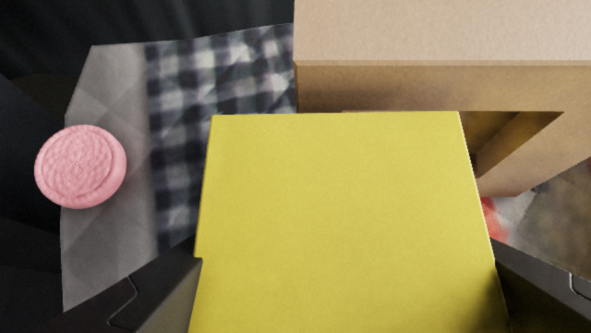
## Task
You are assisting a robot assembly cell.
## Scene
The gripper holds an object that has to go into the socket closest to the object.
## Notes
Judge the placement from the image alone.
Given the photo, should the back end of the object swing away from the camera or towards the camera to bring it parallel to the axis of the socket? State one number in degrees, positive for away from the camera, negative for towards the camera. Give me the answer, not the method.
12

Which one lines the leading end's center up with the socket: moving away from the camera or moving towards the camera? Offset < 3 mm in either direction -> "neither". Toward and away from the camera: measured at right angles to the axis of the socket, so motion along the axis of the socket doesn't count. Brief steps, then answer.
Leading end at [328, 174], socket at [423, 151]
Gap along the axis ≈ 13.2 mm
Pushed straight in, it lands at [328, 132]
Its miss has a component of 23.3 px towards the camera
Scale that way ≈ 1.15 px/mm
Offset = 23.3 / 1.15 = 20.3 mm
=> Away

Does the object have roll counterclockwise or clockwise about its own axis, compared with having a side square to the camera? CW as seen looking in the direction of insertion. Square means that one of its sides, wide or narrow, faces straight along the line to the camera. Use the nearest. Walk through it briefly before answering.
Across its leading end, its midline runs from [230, 175] to [428, 172]
Square to the camera, that would run from [231, 178] to [429, 169]
So it's rolled about 4° clockwise
=> Clockwise
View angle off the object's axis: 61°
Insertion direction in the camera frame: [0.02, -0.95, 0.32]
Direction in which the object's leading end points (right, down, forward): [0.00, -0.86, 0.51]
